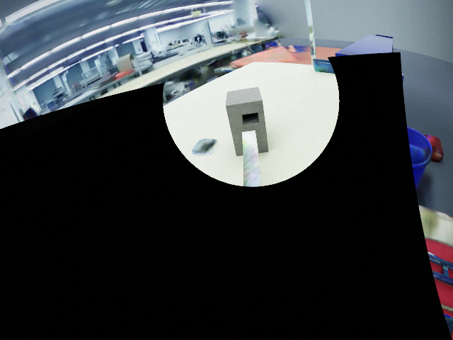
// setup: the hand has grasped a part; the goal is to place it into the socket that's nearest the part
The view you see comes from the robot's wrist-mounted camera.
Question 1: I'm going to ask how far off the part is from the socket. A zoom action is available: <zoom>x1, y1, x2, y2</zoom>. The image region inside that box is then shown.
<zoom>200, 90, 300, 190</zoom>
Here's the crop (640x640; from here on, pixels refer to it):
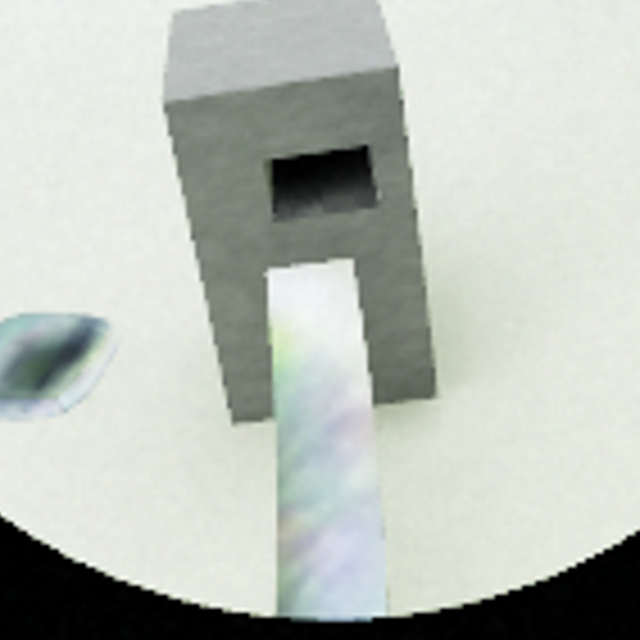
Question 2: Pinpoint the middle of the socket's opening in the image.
(322, 184)
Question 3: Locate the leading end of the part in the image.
(311, 282)
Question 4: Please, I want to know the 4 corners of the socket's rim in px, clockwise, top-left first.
(263, 160), (370, 144), (379, 207), (275, 222)
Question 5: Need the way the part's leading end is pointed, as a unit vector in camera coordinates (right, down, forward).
[0.02, -0.70, 0.71]
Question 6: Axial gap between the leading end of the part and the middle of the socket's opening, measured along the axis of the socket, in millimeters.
27.9 mm
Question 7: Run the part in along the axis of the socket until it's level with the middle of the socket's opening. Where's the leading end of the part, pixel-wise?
(304, 212)
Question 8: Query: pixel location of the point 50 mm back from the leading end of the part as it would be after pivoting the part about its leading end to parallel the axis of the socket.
(327, 451)
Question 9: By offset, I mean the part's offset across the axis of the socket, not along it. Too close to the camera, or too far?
Too far.
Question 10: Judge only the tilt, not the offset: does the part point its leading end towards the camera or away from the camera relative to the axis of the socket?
towards
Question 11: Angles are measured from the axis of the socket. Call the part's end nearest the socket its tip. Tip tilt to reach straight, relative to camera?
5.5° away from the camera.
